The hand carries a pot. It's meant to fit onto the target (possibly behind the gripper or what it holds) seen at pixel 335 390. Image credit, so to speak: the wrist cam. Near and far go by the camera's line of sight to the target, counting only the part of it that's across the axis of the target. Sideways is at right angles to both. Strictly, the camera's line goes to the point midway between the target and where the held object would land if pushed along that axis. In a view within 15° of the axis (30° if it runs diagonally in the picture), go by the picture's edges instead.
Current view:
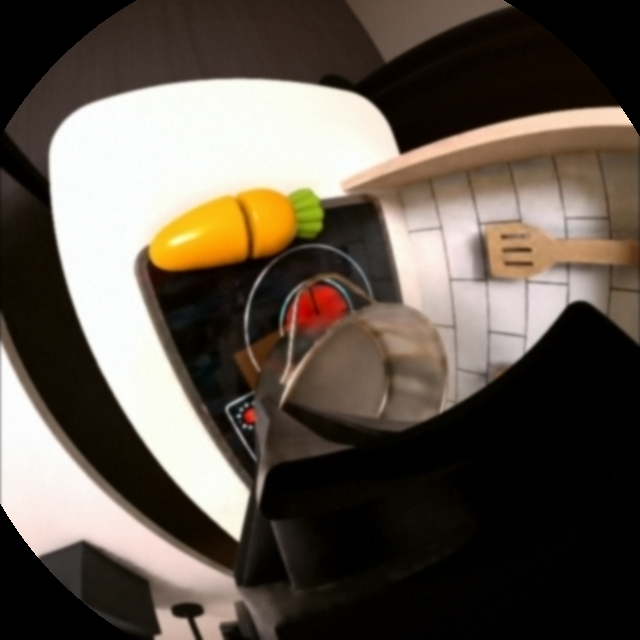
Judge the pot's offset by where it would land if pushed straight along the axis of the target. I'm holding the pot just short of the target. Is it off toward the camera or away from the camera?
It's off toward the camera.
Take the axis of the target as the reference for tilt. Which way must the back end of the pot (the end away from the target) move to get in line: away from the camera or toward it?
Away from the camera
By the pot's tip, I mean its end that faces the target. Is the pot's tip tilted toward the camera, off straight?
No.
